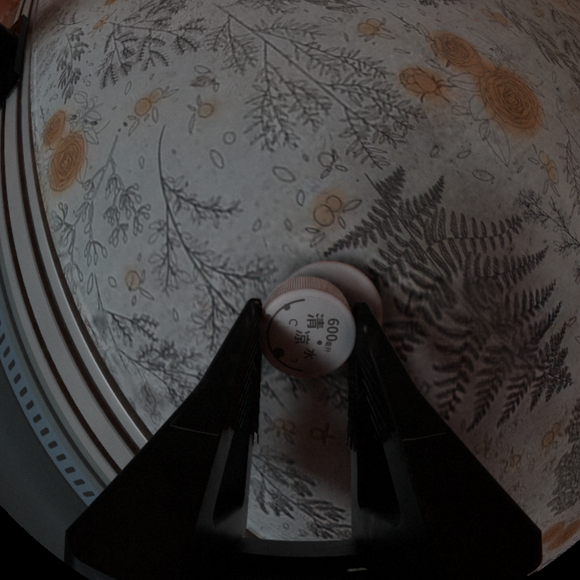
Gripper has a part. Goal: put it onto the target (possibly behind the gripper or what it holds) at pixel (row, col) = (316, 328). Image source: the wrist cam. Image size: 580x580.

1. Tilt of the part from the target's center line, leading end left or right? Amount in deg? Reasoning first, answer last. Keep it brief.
Leading end at (306, 319)
10 mm back along its center line: (306, 330)
If it were straight, that would be at (303, 324)
The difference has a component of 2.9 px right
At about 3.4 px/mm, that's 2.9 / 3.4 = 0.9 mm
Its tail end leans asin(0.9 / 10) = 5° that way, so its leading end points left
Final answer: left, 5°
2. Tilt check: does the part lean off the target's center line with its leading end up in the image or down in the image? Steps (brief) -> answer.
Leading end at (306, 319)
10 mm back along its center line: (306, 330)
If it were straight, that would be at (303, 324)
The difference has a component of 5.7 px down in the image
At about 3.28 px/mm, that's 5.7 / 3.28 = 1.7 mm
Its tail end leans asin(1.7 / 10) = 10° that way, so its leading end points up in the image
Final answer: up
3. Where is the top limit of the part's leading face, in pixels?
(306, 276)
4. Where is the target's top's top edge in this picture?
(328, 260)
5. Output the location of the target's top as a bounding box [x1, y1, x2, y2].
[272, 261, 383, 368]
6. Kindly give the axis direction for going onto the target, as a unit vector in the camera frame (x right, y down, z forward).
[0.06, 0.15, 0.99]
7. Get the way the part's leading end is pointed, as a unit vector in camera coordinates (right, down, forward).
[-0.02, -0.02, 1.00]
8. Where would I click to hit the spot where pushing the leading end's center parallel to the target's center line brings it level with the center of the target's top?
(307, 317)
